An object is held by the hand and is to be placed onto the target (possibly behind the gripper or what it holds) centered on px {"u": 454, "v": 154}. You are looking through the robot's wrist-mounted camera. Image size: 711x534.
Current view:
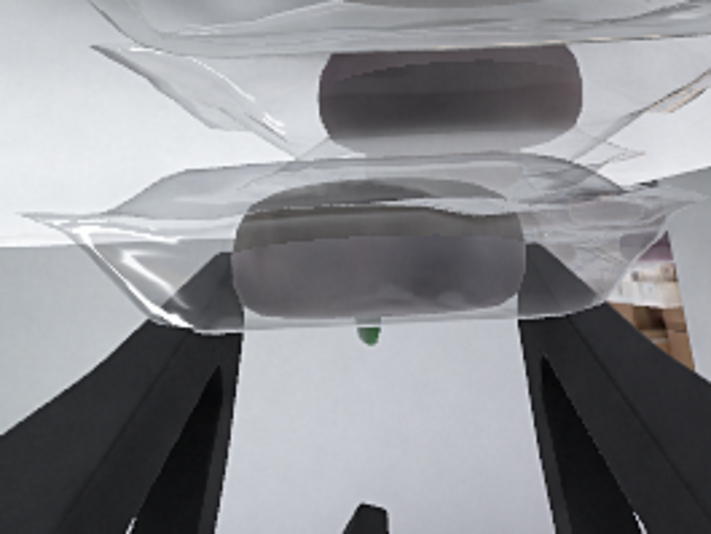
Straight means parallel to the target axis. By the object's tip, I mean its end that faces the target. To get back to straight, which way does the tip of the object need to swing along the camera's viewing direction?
Toward the camera

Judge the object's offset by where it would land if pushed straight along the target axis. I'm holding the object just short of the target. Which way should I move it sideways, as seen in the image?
Right.

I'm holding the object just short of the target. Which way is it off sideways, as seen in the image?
Left.
